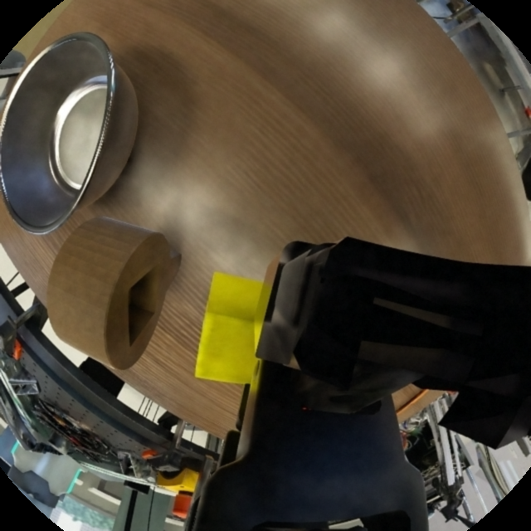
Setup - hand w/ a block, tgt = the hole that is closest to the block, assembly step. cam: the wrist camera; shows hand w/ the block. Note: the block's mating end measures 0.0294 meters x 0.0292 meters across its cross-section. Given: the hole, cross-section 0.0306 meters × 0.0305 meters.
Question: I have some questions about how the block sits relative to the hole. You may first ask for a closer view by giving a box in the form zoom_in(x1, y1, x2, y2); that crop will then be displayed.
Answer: zoom_in(20, 170, 280, 430)
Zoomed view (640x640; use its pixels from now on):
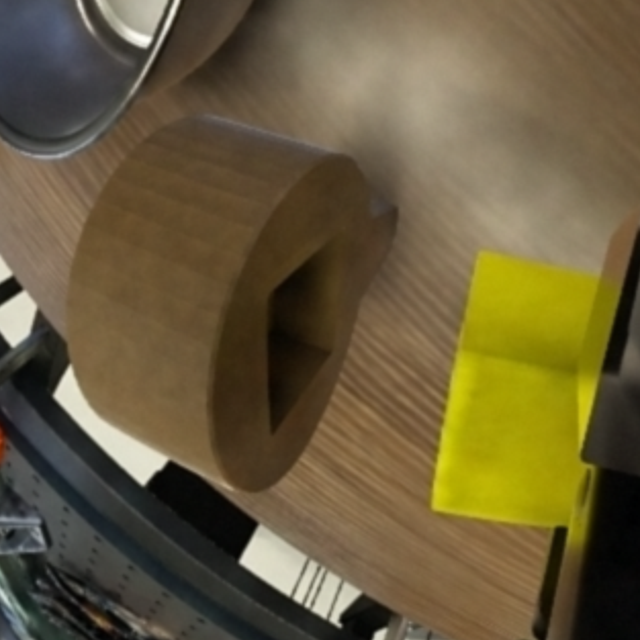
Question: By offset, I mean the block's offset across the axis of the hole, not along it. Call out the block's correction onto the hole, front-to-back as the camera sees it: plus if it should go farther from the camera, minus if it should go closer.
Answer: +18.4 mm
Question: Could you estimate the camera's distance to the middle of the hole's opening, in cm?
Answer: 11.0 cm
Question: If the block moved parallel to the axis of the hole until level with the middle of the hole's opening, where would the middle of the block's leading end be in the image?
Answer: [269, 313]
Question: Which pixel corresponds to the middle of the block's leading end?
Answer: [452, 375]
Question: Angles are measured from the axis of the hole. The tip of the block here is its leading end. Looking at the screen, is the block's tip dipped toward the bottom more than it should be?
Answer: Yes
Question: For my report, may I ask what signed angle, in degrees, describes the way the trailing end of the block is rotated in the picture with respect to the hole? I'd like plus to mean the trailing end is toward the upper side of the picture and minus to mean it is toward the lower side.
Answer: +5°
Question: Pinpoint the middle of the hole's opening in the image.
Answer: [306, 328]
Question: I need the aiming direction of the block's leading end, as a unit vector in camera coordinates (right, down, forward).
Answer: [-0.95, -0.23, -0.21]
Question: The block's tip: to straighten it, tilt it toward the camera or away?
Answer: Away, by 5°.
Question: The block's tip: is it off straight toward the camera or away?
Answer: Toward, by 5°.
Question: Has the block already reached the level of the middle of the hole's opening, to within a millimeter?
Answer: no
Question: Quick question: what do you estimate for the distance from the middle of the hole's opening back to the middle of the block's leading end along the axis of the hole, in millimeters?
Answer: 30.8
